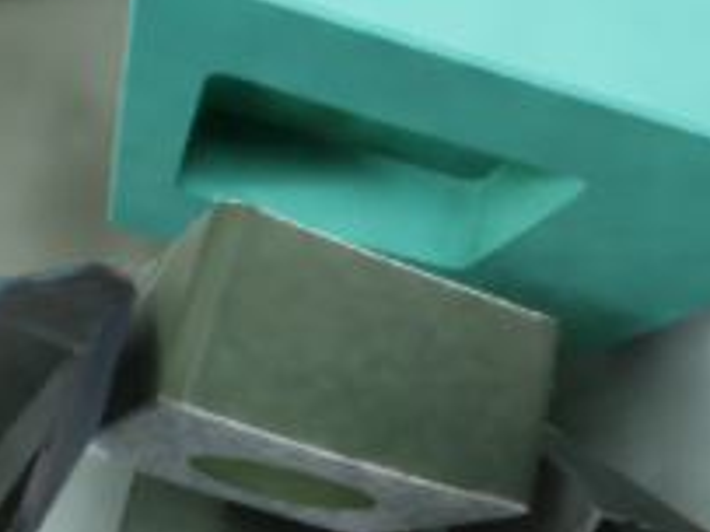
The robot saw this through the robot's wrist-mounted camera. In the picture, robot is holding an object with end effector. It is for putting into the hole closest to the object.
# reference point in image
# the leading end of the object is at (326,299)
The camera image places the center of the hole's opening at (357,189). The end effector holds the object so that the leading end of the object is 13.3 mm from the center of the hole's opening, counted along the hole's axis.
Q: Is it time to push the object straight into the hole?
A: Not yet. Tilt the object's rear end 7° to the far side, pivoting on its leading end. Turn it 10° counterclockwise, as seen from its rear end. Then push it straight in.

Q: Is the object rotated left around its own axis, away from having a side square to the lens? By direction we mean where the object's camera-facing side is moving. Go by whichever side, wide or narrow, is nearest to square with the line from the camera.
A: no

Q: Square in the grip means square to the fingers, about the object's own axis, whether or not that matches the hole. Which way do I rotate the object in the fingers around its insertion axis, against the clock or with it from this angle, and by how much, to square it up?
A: Against the clock, 8°

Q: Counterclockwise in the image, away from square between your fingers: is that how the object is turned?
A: No
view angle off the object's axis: 69°
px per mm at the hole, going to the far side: 3.0
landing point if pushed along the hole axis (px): (354,188)
